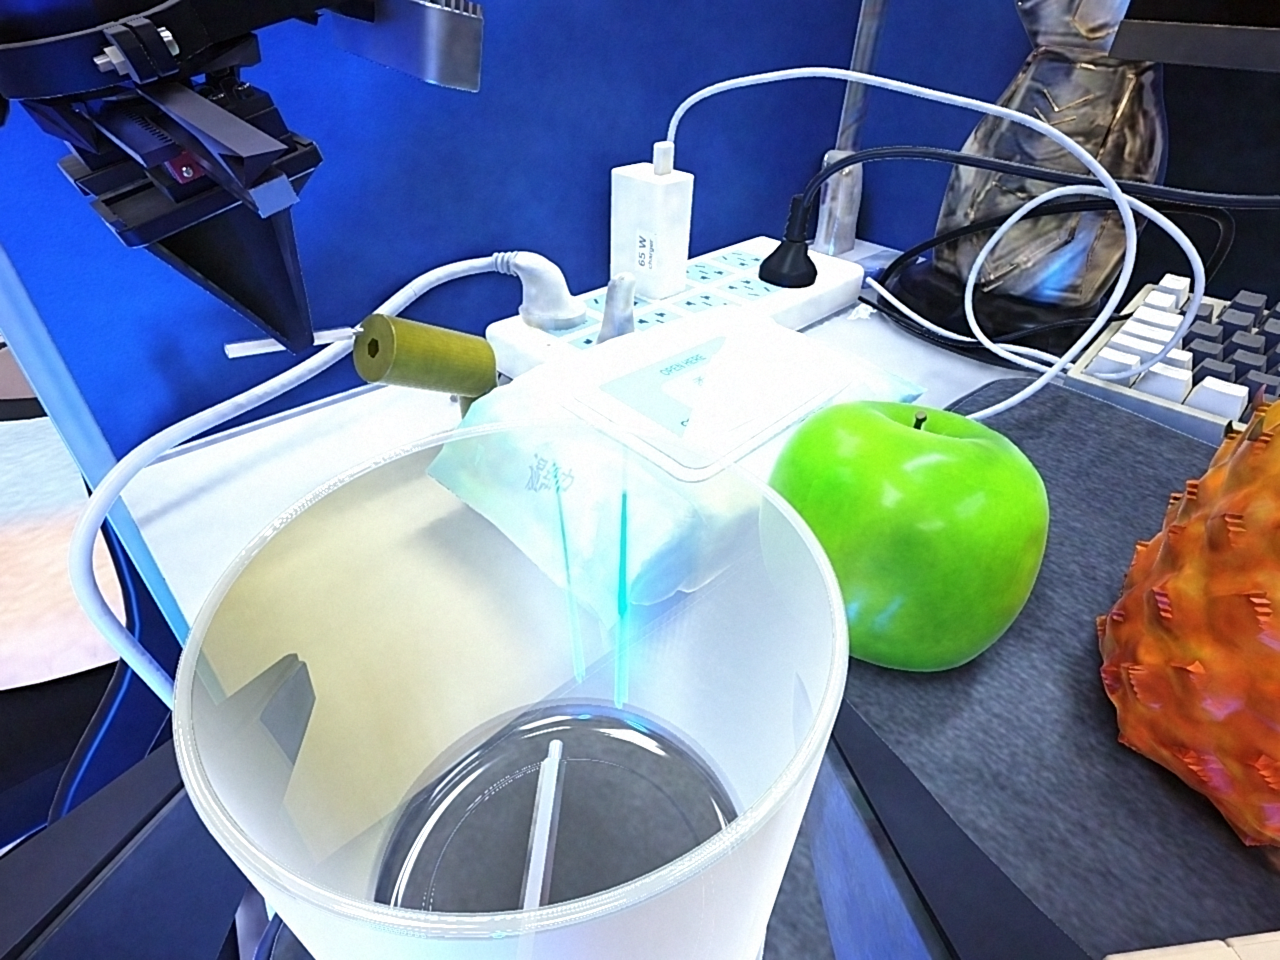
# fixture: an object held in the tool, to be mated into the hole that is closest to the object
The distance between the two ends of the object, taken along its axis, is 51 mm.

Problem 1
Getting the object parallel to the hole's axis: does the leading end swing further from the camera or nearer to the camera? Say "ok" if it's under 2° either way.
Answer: Further
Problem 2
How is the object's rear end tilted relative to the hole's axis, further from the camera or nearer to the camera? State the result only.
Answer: Further
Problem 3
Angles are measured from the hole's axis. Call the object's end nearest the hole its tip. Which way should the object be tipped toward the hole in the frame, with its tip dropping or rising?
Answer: dropping
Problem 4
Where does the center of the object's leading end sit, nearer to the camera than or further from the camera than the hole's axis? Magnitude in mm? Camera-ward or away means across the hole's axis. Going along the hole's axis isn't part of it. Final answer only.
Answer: Further, 4.5 mm
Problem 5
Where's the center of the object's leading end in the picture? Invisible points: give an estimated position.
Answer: (362,330)
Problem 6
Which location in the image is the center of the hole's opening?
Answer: (373,347)
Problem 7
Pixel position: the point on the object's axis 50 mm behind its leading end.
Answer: (228,350)
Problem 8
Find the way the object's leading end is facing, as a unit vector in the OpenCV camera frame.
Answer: [0.75, -0.28, 0.60]
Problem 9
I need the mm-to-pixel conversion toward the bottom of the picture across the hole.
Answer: 2.4
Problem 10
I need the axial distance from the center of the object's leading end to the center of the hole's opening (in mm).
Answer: 2.8 mm
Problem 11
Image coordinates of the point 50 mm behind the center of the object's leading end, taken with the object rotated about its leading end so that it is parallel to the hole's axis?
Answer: (235,304)
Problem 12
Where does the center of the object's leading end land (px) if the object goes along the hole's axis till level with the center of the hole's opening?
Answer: (368,332)
